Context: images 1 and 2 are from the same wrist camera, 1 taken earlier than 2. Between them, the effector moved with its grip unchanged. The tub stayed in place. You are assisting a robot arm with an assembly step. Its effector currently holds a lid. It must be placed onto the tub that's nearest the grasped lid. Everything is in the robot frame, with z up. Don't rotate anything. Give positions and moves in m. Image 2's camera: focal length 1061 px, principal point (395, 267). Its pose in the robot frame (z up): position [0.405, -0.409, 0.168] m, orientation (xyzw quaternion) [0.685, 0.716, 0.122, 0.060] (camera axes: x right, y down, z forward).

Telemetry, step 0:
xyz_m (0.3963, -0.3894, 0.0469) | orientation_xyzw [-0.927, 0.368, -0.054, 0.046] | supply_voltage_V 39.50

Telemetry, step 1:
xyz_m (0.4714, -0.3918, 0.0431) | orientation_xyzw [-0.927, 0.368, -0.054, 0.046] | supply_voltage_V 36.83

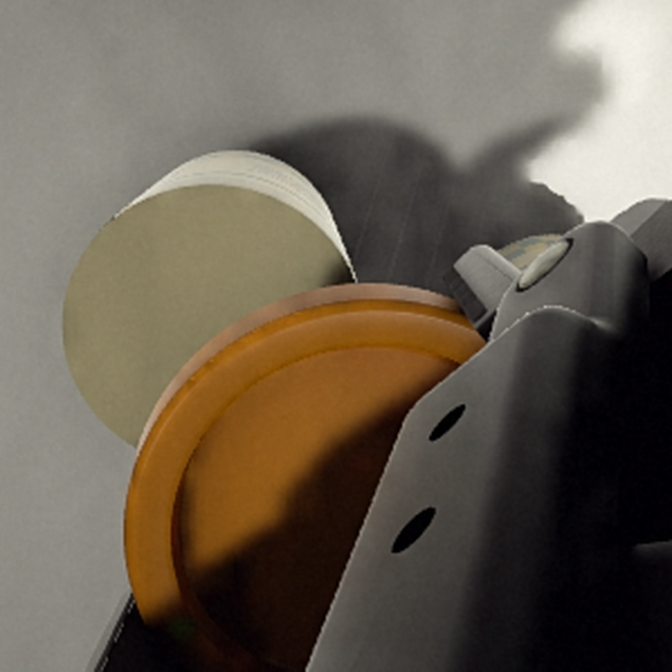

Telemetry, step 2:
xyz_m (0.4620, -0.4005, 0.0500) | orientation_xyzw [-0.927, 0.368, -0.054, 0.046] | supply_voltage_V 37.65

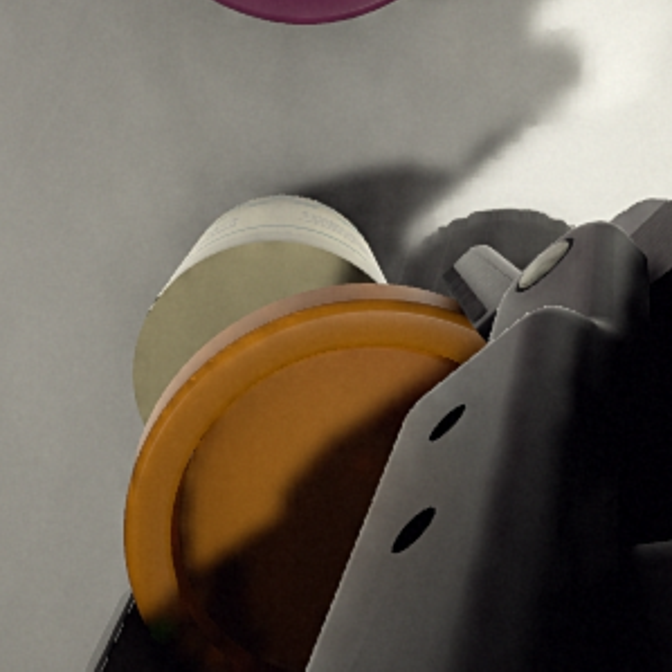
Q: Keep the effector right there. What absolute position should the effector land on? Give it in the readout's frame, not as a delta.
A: (0.4620, -0.4005, 0.0500)

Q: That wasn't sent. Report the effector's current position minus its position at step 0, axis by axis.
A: (0.0657, -0.0111, 0.0031)

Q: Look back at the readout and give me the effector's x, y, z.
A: (0.4620, -0.4005, 0.0500)
